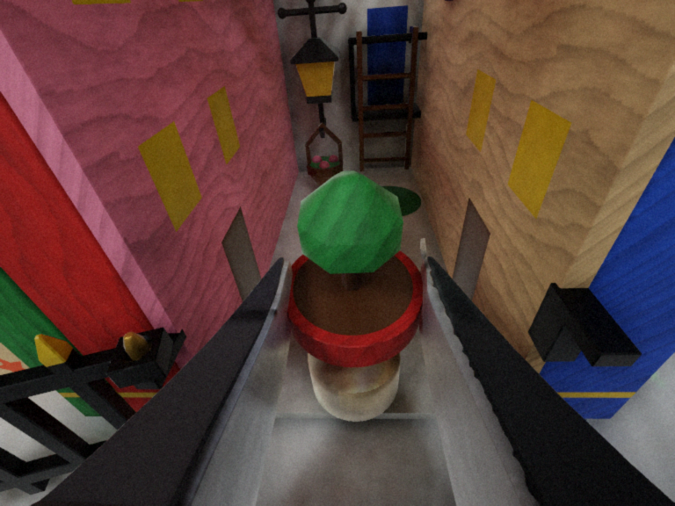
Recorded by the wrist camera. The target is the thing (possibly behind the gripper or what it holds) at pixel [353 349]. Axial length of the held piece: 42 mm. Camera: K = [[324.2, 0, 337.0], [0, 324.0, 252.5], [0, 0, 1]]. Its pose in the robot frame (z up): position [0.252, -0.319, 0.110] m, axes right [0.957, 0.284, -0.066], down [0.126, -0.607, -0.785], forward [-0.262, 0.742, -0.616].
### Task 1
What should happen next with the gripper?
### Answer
Swing the held piece's rear end 6° further from the camera, pivoting on its leading end. Shift the held piece 2 mm nearer to the camera. Then guide it straight on.
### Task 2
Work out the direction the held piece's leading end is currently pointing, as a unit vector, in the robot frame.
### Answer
[-0.04, 0.09, -1.00]
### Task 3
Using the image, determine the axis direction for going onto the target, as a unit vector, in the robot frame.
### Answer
[0.00, 0.00, -1.00]
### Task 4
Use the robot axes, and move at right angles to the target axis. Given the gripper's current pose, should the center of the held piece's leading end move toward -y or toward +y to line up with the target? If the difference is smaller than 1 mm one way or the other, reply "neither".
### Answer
-y
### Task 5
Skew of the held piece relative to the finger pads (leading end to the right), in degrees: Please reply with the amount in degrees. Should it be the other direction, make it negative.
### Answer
0
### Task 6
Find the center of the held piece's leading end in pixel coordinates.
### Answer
(353,305)
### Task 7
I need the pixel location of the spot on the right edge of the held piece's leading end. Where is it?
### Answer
(419,303)
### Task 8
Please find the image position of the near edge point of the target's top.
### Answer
(355,393)
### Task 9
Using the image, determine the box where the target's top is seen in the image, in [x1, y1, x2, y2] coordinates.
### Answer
[308, 314, 399, 392]
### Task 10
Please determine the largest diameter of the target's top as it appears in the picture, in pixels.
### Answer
91 px
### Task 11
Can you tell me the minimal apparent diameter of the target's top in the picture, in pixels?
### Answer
78 px
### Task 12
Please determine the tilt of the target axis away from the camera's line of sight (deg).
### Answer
35°
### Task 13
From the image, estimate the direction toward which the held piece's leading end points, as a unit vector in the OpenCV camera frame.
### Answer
[0.06, 0.72, 0.69]
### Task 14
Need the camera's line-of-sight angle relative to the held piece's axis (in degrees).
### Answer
37°
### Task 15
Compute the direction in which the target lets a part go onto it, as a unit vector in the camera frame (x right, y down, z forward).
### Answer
[0.07, 0.78, 0.62]
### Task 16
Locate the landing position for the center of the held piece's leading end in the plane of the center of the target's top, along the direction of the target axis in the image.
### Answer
(355,344)
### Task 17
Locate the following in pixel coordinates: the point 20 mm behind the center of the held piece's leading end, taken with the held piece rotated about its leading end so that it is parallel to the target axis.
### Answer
(350,251)
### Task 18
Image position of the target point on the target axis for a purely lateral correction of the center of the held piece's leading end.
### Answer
(351,310)
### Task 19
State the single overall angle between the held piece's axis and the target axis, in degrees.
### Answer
6°
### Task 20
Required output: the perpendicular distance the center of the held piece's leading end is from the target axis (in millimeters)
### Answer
2 mm
